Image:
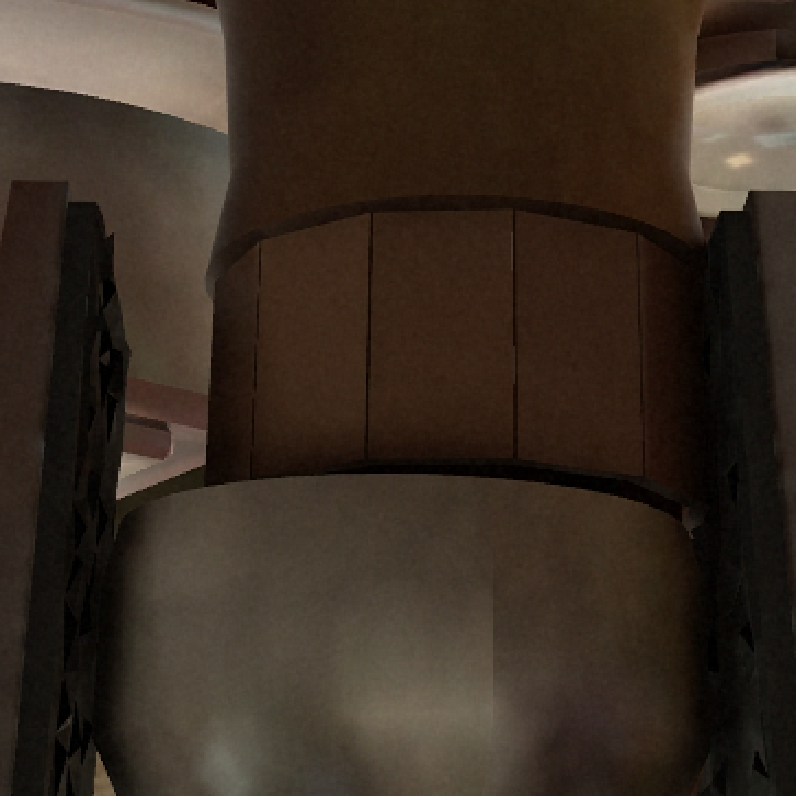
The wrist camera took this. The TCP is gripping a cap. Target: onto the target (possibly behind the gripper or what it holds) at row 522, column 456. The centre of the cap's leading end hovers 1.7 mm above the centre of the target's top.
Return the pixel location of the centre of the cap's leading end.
(402, 538)

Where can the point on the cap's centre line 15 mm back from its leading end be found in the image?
(399, 752)

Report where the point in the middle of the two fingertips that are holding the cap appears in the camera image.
(403, 275)

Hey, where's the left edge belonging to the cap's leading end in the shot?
(117, 535)

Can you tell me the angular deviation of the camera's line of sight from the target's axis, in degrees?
77°

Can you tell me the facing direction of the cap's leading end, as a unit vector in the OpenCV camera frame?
[0.02, -0.95, 0.31]

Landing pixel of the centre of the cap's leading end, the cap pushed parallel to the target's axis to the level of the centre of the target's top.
(402, 515)

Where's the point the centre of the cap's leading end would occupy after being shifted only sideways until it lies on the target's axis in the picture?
(456, 545)

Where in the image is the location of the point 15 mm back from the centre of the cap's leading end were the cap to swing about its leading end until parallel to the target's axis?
(399, 751)

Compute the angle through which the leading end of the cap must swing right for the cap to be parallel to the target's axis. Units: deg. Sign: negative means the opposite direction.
0

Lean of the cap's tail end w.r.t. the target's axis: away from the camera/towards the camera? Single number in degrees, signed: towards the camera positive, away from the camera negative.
-1

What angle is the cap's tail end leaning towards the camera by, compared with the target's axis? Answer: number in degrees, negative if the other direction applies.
-1

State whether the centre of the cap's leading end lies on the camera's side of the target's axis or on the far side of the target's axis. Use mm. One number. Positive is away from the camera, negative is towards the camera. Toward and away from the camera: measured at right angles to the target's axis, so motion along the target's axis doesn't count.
-1.9

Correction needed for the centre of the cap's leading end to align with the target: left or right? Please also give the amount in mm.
Right, 3.9 mm

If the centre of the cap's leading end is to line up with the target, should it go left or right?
Right
